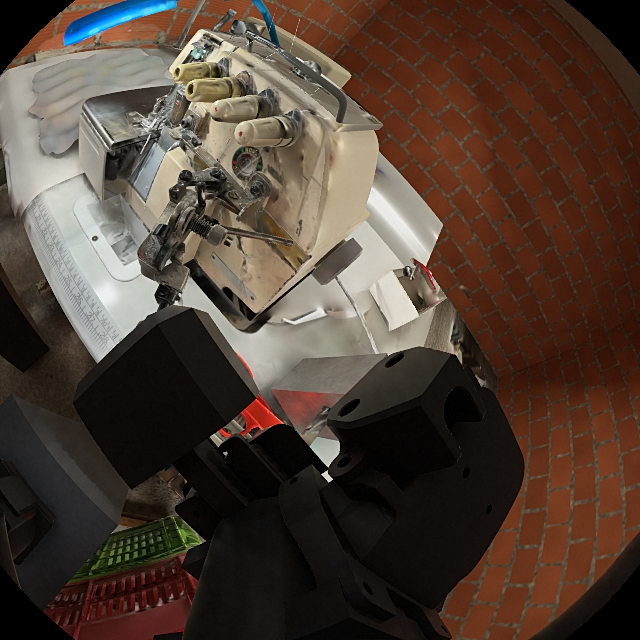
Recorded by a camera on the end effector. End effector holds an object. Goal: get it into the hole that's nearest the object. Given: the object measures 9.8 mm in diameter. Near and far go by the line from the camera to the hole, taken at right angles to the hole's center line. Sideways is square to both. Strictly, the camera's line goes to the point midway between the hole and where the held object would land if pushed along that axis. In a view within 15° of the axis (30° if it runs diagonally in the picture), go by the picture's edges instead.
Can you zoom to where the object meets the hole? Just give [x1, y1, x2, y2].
[260, 360, 360, 460]
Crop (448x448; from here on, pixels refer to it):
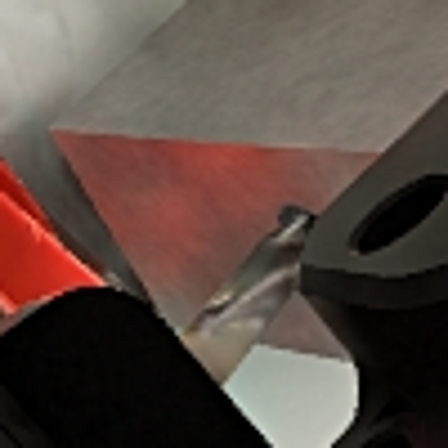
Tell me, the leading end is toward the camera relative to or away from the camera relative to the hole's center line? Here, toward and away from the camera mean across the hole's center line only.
toward
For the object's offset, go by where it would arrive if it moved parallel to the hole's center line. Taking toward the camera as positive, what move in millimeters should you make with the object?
-9.9 mm
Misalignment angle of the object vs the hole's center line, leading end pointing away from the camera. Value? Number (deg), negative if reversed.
9
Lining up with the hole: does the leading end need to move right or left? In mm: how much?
0.0 mm
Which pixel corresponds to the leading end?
x=305, y=227
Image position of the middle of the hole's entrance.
x=305, y=228
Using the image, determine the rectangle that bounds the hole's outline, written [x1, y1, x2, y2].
[280, 205, 330, 250]
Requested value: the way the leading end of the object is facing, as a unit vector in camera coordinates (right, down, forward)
[0.47, -0.36, 0.80]
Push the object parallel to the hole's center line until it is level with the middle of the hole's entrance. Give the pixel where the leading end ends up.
x=323, y=205
